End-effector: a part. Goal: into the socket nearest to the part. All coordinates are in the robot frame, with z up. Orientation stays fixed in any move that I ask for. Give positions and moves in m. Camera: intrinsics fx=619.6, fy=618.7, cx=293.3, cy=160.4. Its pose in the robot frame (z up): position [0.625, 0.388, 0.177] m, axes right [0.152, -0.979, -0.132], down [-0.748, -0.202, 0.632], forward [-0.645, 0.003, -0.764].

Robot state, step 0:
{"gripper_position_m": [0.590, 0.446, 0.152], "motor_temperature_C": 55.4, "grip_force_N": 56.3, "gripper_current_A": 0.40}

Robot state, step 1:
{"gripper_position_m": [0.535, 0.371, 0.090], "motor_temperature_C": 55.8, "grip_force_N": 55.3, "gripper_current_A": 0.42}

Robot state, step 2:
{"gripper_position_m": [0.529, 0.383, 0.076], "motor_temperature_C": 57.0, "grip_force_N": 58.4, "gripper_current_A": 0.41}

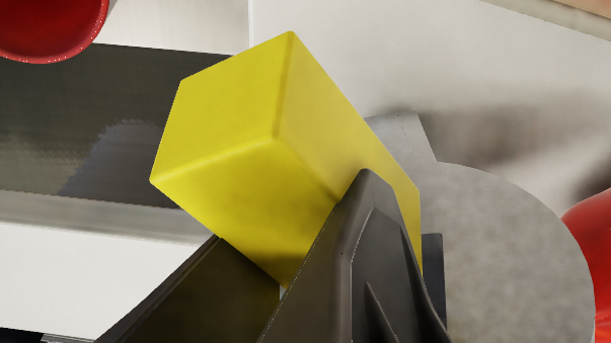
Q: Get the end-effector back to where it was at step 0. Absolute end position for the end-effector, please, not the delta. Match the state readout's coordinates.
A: [0.590, 0.446, 0.152]
